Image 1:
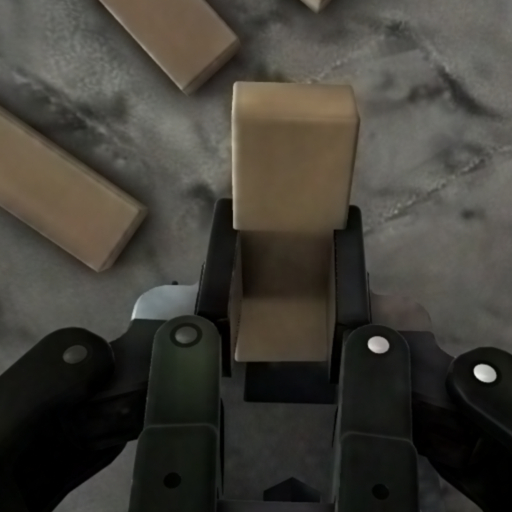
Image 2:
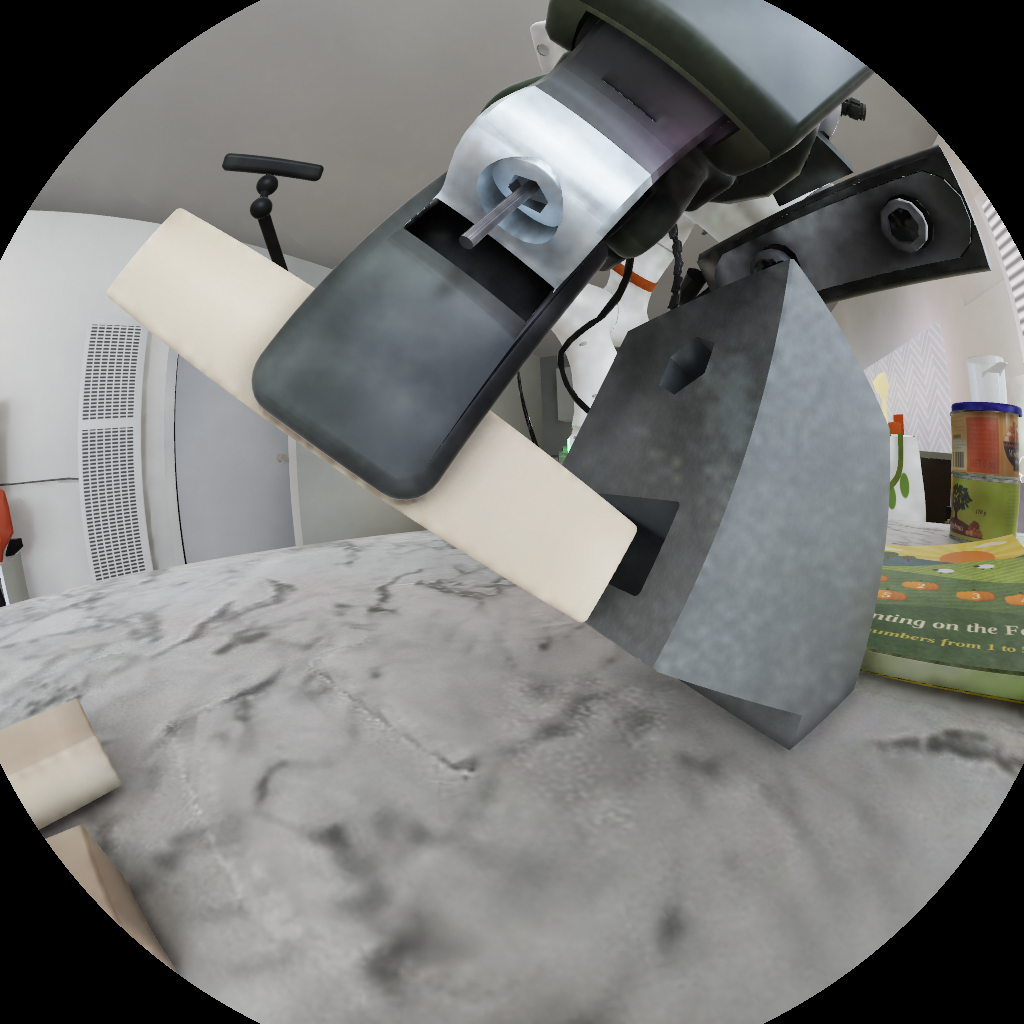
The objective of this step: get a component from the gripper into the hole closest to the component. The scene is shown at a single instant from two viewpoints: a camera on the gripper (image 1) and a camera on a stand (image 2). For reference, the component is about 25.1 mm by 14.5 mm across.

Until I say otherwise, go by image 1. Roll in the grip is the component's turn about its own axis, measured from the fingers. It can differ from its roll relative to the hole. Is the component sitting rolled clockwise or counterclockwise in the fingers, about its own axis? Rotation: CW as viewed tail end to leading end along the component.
Counterclockwise
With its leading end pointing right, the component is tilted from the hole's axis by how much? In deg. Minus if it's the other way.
0
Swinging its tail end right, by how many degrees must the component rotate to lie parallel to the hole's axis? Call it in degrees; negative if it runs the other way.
0
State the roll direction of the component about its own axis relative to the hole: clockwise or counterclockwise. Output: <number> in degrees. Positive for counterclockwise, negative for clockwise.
3
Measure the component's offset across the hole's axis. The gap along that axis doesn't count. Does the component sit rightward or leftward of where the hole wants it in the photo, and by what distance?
Leftward, 4 mm
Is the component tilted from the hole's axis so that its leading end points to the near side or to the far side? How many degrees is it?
6 degrees to the far side
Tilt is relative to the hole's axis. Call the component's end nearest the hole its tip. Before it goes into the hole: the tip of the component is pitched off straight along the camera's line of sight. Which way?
Away from the lens
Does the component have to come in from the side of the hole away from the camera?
Yes
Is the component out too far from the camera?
Yes
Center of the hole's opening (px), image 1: [292, 381]
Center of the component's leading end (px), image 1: [281, 341]
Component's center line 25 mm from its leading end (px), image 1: [285, 277]
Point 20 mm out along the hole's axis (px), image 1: [296, 327]
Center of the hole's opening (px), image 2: [612, 536]
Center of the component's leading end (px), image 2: [568, 560]
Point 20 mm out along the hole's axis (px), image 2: [516, 479]
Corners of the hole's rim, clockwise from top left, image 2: [593, 492], [681, 501], [637, 597], [559, 560]
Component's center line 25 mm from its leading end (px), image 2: [431, 467]
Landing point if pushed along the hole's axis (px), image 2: [604, 579]
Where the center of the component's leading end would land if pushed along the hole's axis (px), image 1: [280, 361]
